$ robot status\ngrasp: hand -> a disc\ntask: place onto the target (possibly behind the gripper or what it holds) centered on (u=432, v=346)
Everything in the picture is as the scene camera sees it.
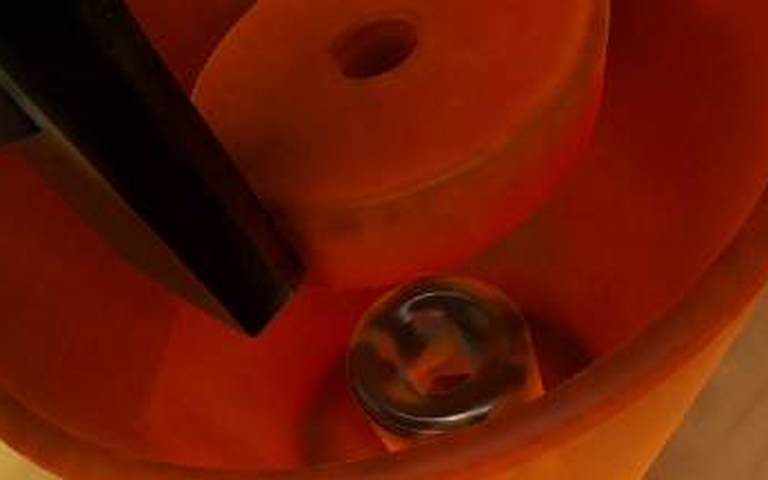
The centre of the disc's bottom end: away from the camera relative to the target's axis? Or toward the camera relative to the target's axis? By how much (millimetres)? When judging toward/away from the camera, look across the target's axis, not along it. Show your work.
Lower end at [394, 130], target at [432, 346]
Gap along the axis ≈ 42.4 mm
Pushed straight on, it lands at [462, 347]
Its miss has a component of 10.8 px toward the camera
Scale that way ≈ 5.99 px/mm
Offset = 10.8 / 5.99 = 1.8 mm
Answer: toward, 1.8 mm
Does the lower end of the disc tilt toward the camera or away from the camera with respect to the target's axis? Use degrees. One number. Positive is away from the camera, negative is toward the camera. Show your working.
Lower end at [394, 130]
10 mm back along its center line: [361, 43]
If it were straight, that would be at [367, 43]
The difference has a component of 2.4 px away from the camera
At about 7.51 px/mm, that's 2.4 / 7.51 = 0.3 mm
Its top leans asin(0.3 / 10) = 2° that way, so its lower end points toward the camera
Answer: -2
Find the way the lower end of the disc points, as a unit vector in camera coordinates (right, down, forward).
[0.35, 0.49, 0.80]
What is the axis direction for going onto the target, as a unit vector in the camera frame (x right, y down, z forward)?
[0.30, 0.47, 0.83]
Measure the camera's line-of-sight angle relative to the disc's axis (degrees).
49°
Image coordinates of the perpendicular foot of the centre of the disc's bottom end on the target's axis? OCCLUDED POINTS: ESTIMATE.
[350, 133]
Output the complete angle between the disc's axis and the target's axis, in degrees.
3°
